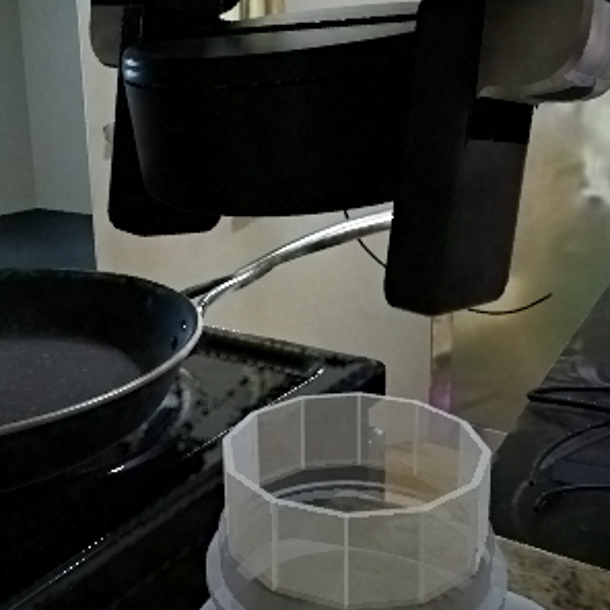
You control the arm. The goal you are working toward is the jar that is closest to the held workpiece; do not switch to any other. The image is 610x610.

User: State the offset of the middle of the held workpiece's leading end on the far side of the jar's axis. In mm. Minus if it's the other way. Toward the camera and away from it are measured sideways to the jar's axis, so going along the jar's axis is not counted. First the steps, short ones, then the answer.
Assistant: Leading end at (314, 160), jar at (353, 444)
Gap along the axis ≈ 51.0 mm
Pushed straight on, it lands at (317, 460)
Its miss has a component of 16.5 px toward the camera
Scale that way ≈ 2.71 px/mm
Offset = 16.5 / 2.71 = 6.1 mm
=> -6.1
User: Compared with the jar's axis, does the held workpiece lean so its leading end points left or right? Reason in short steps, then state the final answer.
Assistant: Leading end at (314, 160)
20 mm back along its center line: (300, 28)
If it were straight, that would be at (313, 27)
The difference has a component of 11.8 px left
At about 6.75 px/mm, that's 11.8 / 6.75 = 1.7 mm
Its top leans asin(1.7 / 20) = 5° that way, so its leading end points right
=> right
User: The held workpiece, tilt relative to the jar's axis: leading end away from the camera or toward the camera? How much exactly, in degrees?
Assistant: away, 9 degrees
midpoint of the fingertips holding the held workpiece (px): (285, 277)
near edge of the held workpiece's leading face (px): (312, 217)
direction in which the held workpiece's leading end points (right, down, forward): [0.12, 0.92, 0.36]
